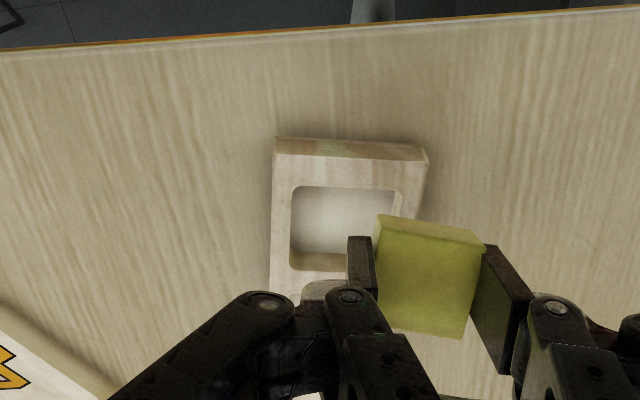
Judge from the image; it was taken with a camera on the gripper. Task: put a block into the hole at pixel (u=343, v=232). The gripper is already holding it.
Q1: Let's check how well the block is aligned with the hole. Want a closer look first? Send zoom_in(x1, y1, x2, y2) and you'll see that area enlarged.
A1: zoom_in(210, 30, 580, 400)
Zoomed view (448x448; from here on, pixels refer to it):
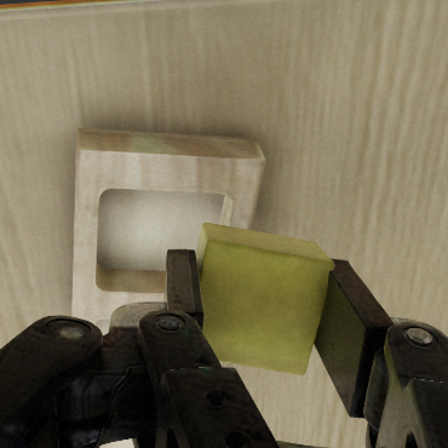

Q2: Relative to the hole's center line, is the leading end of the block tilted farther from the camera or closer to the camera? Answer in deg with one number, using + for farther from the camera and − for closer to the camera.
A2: 18.7

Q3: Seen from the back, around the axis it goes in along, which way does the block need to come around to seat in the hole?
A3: Counterclockwise

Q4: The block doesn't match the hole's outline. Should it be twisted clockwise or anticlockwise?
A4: anticlockwise

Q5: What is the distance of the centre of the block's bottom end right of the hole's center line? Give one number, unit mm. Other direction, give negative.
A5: 22

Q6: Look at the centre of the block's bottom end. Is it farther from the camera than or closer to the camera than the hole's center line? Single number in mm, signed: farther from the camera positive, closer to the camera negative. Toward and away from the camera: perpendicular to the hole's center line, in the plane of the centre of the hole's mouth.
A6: -2

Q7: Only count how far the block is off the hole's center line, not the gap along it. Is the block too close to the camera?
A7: Yes.

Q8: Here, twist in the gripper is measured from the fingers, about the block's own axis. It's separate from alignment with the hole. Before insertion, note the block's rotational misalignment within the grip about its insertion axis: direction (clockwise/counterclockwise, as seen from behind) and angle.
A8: Clockwise, 7.3°

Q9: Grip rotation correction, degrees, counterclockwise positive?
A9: +7.3°

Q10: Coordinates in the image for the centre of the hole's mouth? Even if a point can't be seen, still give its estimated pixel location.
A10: (161, 245)

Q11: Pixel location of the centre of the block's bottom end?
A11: (247, 284)

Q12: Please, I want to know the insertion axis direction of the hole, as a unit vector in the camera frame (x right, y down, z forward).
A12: [-0.04, -0.54, 0.84]

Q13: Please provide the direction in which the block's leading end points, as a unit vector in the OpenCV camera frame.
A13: [0.02, -0.25, 0.97]

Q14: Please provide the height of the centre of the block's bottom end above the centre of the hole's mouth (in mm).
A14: 28 mm

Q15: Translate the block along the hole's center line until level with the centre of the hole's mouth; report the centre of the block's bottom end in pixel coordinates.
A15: (230, 226)
